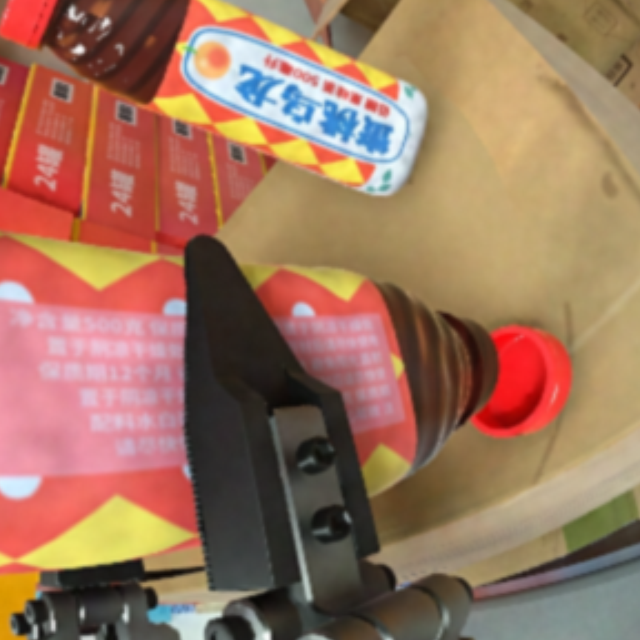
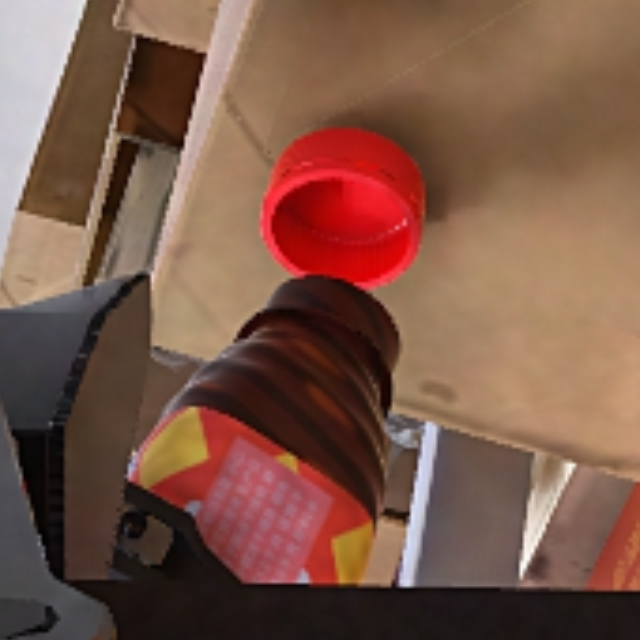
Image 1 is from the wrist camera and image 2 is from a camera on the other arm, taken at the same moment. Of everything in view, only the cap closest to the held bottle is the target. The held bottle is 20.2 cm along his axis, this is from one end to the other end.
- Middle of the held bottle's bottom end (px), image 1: (453, 369)
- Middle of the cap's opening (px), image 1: (505, 381)
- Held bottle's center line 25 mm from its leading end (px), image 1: (408, 379)
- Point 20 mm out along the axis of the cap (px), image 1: (473, 379)
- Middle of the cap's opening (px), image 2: (340, 231)
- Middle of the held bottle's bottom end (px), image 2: (333, 331)
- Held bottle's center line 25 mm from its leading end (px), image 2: (297, 404)
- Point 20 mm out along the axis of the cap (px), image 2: (329, 289)
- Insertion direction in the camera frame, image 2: [0.11, -0.51, 0.86]
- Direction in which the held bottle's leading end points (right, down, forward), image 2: [0.31, -0.44, 0.84]
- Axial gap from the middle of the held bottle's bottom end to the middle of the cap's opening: 31.8 mm
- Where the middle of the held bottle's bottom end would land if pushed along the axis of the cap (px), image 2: (349, 237)
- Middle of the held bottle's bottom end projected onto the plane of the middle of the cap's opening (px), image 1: (505, 373)

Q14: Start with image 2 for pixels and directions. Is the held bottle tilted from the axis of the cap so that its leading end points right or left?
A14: Right

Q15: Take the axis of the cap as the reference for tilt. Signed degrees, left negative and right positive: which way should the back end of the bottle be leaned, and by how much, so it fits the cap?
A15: +11.9°

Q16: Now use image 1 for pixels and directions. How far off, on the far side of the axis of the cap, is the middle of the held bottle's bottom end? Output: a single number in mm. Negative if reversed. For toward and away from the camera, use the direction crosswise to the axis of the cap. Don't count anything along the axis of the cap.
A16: 0.5

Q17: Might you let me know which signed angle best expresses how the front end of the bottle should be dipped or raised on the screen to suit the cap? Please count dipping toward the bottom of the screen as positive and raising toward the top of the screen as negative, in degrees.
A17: +9.7°
